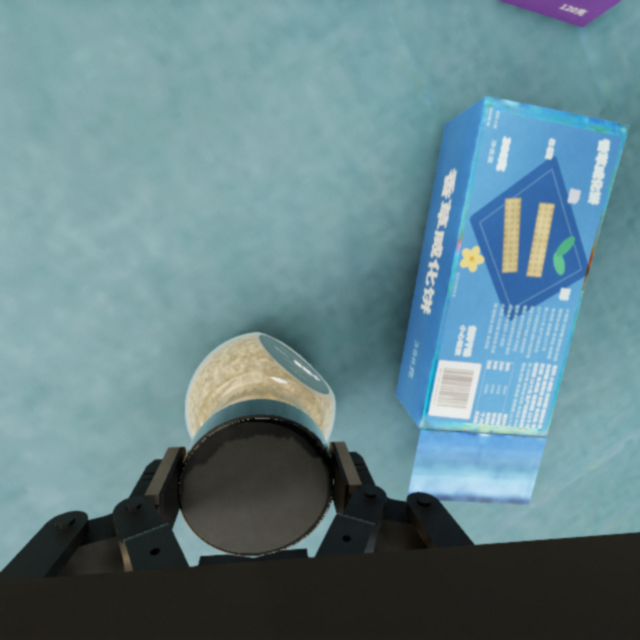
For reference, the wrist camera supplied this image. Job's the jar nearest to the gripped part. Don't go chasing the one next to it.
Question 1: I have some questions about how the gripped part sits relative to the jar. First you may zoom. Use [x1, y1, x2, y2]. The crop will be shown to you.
[100, 330, 370, 600]
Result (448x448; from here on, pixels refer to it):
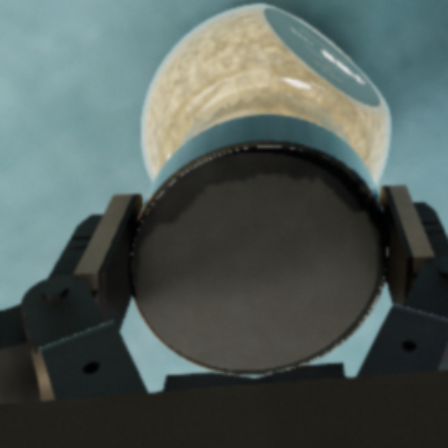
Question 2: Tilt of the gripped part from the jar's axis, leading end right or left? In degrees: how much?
1° left
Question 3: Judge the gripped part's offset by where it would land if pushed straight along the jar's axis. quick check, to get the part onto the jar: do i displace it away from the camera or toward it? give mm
away from the camera, 6.0 mm
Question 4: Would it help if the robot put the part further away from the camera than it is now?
Yes
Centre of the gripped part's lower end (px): (264, 223)
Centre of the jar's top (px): (264, 196)
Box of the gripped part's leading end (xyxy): [143, 113, 379, 327]
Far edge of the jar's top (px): (258, 282)
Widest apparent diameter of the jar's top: 192 px
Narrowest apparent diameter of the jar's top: 172 px
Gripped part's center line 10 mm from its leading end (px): (263, 244)
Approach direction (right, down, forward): [-0.12, -0.19, 0.97]
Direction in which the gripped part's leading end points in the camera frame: [-0.13, -0.18, 0.97]
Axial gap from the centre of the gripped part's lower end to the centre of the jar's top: 25.0 mm
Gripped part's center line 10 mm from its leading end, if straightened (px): (263, 245)
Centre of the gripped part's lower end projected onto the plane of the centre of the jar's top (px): (267, 179)
